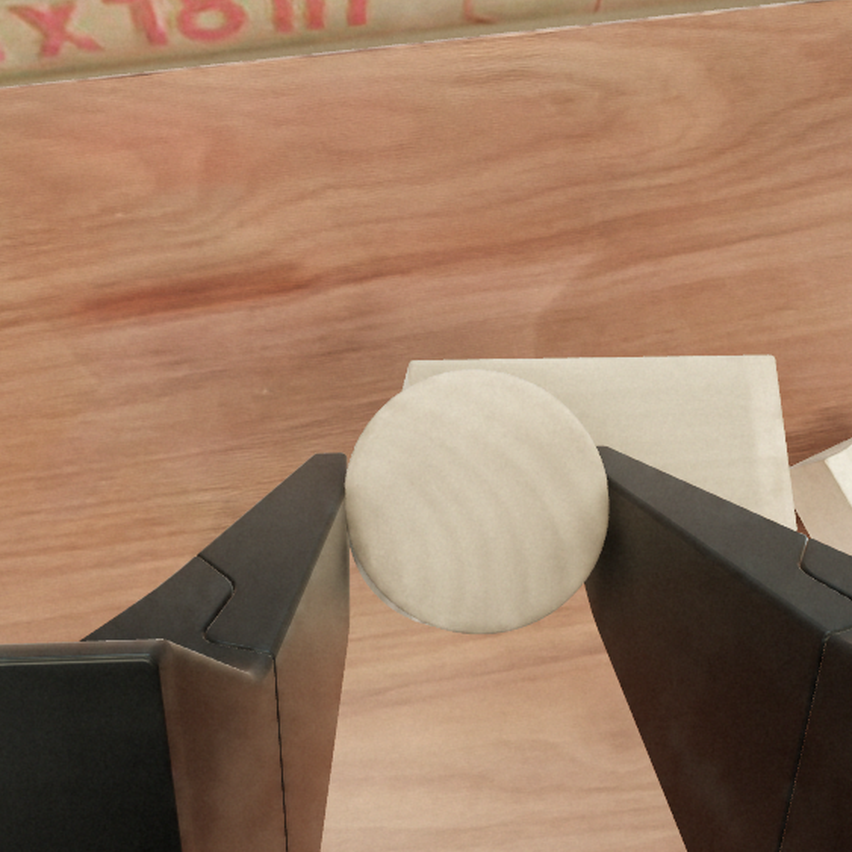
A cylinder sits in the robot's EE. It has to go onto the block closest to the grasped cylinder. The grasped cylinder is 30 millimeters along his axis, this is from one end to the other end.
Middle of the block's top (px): (600, 445)
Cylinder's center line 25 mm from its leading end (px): (472, 505)
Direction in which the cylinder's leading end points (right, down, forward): [-0.02, 0.23, 0.97]
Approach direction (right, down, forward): [-0.02, 0.22, 0.98]
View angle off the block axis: 18°

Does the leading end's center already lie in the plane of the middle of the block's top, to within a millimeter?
No
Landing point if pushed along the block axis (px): (439, 528)

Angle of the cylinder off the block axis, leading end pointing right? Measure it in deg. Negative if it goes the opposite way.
0

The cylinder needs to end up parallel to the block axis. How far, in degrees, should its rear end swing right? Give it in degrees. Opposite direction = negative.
0

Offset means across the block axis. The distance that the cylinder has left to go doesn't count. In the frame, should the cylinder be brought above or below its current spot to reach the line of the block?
Above

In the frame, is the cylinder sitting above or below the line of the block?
Below
